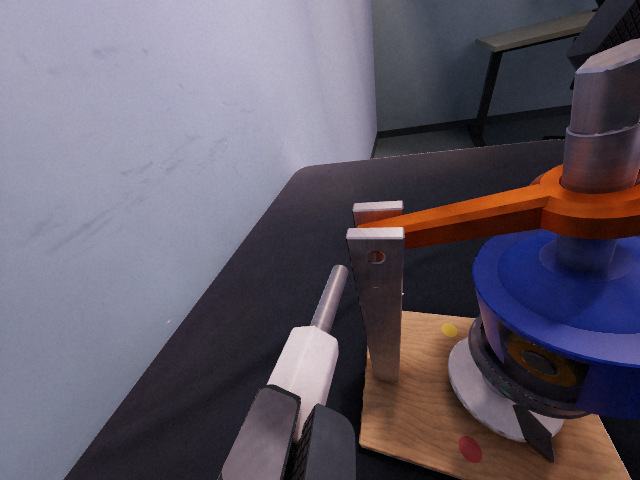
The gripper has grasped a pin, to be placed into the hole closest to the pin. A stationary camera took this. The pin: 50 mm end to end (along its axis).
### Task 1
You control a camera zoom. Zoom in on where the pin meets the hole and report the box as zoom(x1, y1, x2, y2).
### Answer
zoom(280, 220, 410, 350)
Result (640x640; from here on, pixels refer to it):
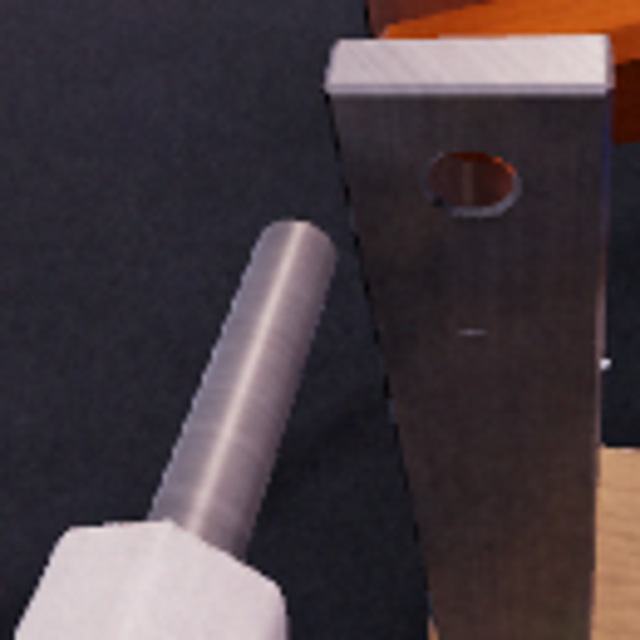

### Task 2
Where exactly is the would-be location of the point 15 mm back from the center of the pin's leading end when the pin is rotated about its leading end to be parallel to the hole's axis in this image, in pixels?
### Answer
(259, 419)

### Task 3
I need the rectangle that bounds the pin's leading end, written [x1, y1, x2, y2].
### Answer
[262, 212, 339, 270]

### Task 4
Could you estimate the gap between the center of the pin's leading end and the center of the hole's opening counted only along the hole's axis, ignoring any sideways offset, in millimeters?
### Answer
7 mm

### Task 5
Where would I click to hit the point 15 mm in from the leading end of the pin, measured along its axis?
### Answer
(244, 399)

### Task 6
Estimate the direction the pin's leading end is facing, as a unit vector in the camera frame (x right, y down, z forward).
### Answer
[0.32, -0.58, 0.75]

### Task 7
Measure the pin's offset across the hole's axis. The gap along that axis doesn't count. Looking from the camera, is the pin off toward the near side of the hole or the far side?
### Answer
Far side

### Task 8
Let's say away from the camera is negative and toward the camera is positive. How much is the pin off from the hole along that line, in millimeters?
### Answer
-2 mm

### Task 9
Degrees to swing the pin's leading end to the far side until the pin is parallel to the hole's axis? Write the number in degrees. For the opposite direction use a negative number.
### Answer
-7

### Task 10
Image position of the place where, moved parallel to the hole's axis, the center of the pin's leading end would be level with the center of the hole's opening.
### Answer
(316, 176)

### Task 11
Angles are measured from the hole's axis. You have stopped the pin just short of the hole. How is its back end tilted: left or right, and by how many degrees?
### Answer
Left, 4°

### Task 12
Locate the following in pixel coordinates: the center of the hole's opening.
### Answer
(469, 183)

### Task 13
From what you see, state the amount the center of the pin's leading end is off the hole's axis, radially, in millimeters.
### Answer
12 mm

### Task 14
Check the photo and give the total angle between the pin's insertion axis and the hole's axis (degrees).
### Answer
8°
